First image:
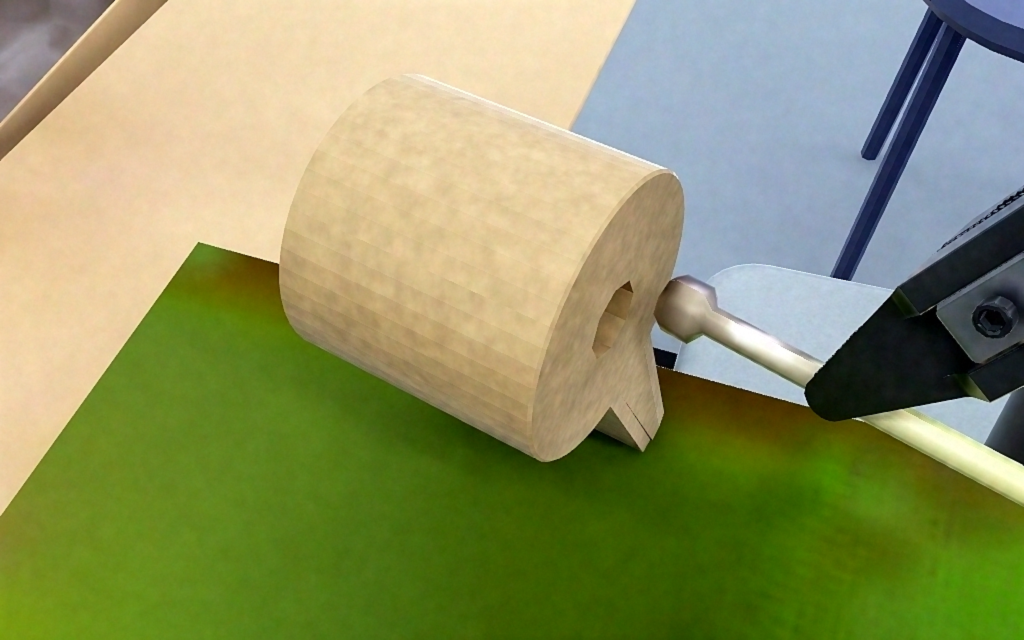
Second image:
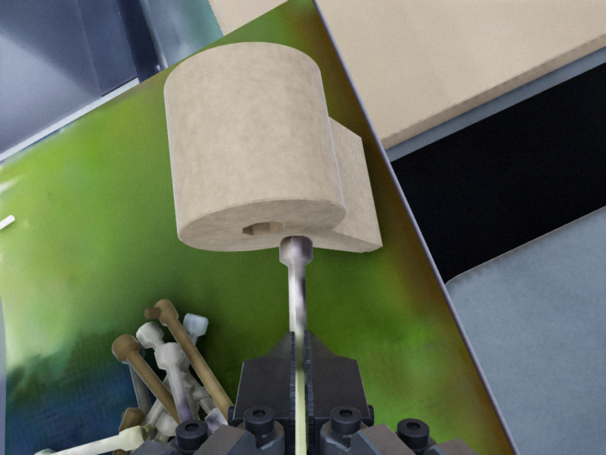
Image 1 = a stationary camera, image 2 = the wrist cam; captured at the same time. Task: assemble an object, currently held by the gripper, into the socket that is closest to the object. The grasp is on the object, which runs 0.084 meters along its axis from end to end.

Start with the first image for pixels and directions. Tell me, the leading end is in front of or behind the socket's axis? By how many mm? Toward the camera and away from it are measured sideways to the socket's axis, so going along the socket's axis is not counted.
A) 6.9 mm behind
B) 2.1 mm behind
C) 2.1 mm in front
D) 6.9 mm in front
A
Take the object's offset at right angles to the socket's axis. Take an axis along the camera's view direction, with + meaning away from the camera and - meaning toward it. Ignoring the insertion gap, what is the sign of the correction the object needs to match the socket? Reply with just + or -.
-
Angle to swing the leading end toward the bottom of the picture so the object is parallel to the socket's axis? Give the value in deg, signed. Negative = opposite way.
+4.4
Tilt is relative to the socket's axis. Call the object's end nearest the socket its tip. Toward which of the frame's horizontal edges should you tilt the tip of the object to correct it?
Toward the bottom edge
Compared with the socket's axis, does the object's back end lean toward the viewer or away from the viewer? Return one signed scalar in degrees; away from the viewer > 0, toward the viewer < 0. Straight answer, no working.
-5.3
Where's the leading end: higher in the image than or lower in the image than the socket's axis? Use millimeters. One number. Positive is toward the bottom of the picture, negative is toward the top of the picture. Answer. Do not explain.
-7.4
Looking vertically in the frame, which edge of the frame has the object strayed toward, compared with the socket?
The top edge
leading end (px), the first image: (667, 298)
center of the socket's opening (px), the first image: (613, 320)
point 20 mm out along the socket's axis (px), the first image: (716, 366)
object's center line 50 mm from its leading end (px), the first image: (930, 436)
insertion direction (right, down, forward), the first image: [-0.84, -0.39, 0.37]
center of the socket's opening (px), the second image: (263, 228)
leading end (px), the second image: (295, 238)
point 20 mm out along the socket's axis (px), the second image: (271, 287)
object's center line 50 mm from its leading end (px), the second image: (300, 399)
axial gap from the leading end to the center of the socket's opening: 5.6 mm
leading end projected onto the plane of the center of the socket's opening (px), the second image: (293, 222)
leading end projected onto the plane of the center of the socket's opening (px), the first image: (639, 286)
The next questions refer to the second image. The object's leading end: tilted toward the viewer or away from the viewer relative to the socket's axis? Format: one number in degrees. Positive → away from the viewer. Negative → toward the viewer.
-0.4
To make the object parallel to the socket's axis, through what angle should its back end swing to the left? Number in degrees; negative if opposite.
-6.9
